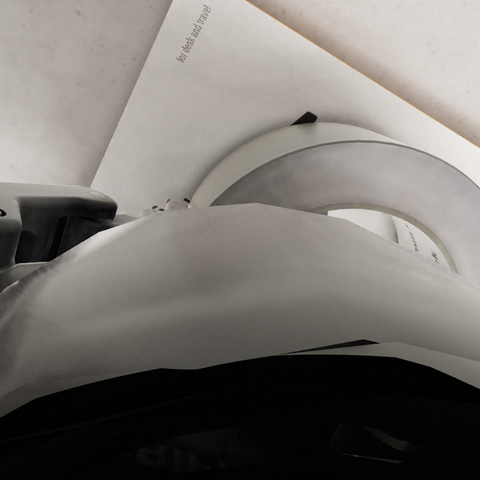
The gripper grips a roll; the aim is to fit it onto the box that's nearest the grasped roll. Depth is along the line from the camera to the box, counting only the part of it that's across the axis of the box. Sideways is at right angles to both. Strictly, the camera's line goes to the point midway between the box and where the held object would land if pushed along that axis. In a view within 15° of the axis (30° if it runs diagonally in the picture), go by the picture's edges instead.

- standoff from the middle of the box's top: 3.1 mm
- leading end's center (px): (310, 262)
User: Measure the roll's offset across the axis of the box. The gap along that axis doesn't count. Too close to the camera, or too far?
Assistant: Too far.
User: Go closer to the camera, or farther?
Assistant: Closer.
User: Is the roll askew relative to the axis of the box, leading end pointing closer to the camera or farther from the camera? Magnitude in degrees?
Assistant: farther, 1°
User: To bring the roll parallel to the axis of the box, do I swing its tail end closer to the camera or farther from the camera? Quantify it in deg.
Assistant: farther, 1°
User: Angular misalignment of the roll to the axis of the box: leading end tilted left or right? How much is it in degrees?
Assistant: 0°
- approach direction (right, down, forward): [-0.03, -0.39, 0.92]
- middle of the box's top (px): (321, 237)
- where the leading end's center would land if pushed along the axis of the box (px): (309, 259)
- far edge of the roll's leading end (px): (369, 357)
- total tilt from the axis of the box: 1°
